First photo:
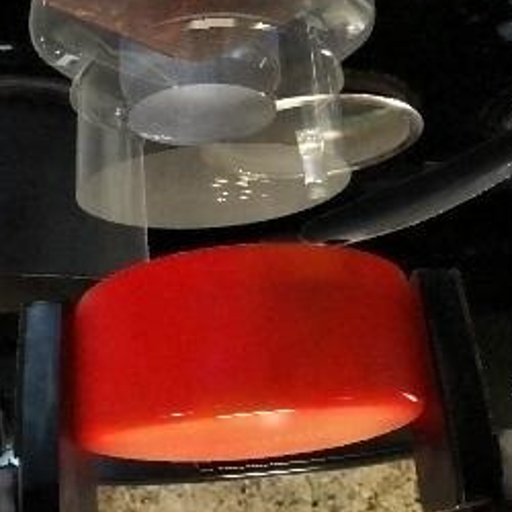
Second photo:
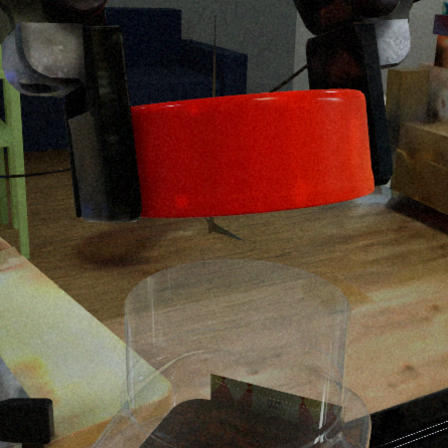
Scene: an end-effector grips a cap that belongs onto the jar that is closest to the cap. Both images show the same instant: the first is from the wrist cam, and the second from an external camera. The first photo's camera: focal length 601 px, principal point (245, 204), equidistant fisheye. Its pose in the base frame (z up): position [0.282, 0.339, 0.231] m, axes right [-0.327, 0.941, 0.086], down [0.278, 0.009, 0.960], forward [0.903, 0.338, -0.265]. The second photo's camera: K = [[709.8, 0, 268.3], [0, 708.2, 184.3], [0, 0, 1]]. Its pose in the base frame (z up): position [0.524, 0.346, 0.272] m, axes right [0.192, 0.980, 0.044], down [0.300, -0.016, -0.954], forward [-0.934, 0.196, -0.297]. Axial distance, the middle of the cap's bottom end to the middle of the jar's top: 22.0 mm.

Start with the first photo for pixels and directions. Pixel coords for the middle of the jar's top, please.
(214, 195)
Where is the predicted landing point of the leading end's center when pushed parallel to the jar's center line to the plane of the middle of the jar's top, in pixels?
(231, 188)
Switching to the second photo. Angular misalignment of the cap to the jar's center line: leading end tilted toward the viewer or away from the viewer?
toward
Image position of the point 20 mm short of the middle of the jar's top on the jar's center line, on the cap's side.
(242, 218)
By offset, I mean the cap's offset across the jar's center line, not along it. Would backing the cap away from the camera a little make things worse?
Yes
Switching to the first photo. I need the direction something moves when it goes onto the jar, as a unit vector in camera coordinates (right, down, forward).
[-0.09, -0.96, 0.26]
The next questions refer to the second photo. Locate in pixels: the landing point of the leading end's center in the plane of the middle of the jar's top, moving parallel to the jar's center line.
(245, 293)
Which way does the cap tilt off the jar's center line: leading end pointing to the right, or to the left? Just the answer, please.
right
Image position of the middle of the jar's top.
(239, 302)
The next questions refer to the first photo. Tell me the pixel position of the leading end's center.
(242, 312)
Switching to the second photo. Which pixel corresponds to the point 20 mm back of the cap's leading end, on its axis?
(240, 111)
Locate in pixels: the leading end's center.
(248, 202)
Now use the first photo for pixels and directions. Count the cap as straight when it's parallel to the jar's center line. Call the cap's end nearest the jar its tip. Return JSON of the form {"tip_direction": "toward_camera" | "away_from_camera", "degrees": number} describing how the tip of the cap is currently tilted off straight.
{"tip_direction": "away_from_camera", "degrees": 14}
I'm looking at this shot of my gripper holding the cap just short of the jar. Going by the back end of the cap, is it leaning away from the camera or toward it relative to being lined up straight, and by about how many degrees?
Toward the camera, 14°
